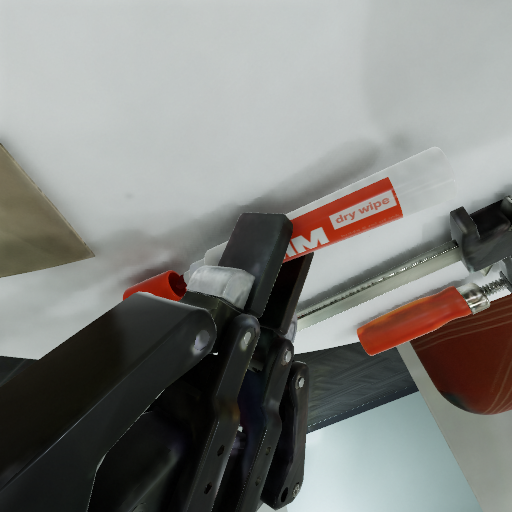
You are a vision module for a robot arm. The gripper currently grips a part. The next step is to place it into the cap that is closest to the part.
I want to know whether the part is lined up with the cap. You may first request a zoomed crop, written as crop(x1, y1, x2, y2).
crop(140, 210, 240, 310)
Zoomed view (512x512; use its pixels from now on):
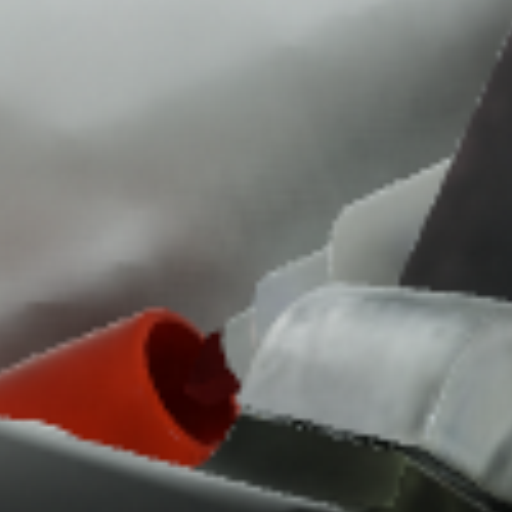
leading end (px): (196, 384)
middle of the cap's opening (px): (191, 382)
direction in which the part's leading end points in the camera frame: [-0.87, 0.36, 0.34]

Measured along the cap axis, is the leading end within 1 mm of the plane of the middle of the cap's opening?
yes
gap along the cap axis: 0.4 mm
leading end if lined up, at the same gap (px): (194, 380)
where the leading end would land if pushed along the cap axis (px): (192, 386)

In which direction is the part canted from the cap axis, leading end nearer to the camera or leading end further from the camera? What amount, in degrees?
6 deg further

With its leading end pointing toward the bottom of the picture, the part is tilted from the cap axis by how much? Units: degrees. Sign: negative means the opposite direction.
-4
